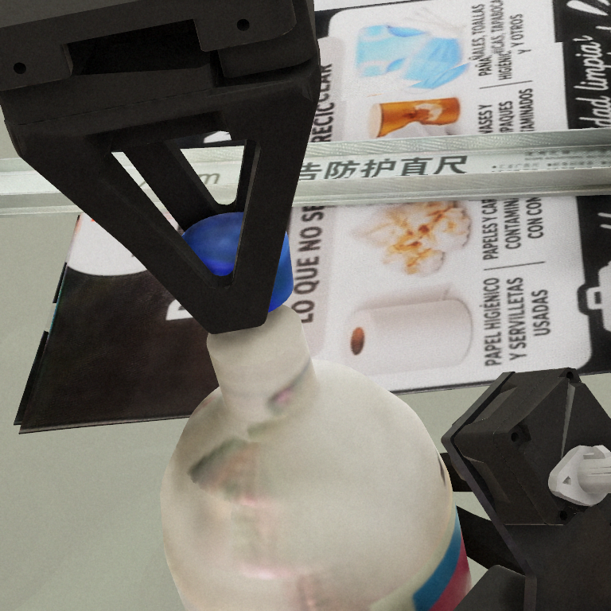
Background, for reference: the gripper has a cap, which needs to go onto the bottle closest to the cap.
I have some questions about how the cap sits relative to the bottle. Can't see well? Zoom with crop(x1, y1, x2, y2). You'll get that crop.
crop(160, 210, 360, 410)
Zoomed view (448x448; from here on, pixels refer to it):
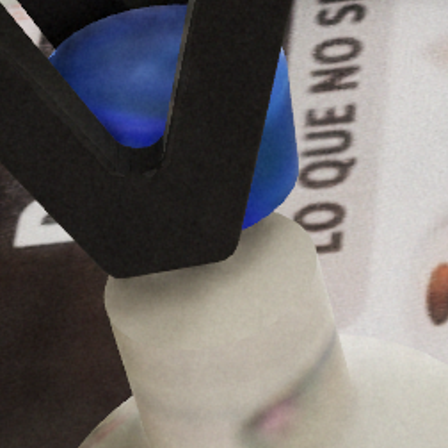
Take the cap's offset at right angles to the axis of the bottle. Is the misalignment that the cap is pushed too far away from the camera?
Yes
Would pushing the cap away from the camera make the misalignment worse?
Yes
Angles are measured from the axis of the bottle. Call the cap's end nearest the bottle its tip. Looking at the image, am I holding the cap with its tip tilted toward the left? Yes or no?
Yes
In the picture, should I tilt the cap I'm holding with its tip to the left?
No
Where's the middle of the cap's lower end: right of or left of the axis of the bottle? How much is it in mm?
Left, 0.7 mm
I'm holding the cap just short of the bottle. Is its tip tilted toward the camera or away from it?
Toward the camera.
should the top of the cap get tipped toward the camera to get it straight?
yes
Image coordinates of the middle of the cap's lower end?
(174, 178)
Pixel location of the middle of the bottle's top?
(210, 276)
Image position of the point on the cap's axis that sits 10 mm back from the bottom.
(163, 102)
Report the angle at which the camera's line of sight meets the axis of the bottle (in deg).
52°
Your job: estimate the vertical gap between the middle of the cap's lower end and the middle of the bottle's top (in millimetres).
4.8 mm
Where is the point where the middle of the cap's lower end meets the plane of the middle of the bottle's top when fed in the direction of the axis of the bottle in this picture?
(183, 211)
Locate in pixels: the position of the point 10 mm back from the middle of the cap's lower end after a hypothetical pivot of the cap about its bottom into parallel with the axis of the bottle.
(153, 108)
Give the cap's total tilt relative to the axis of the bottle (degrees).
8°
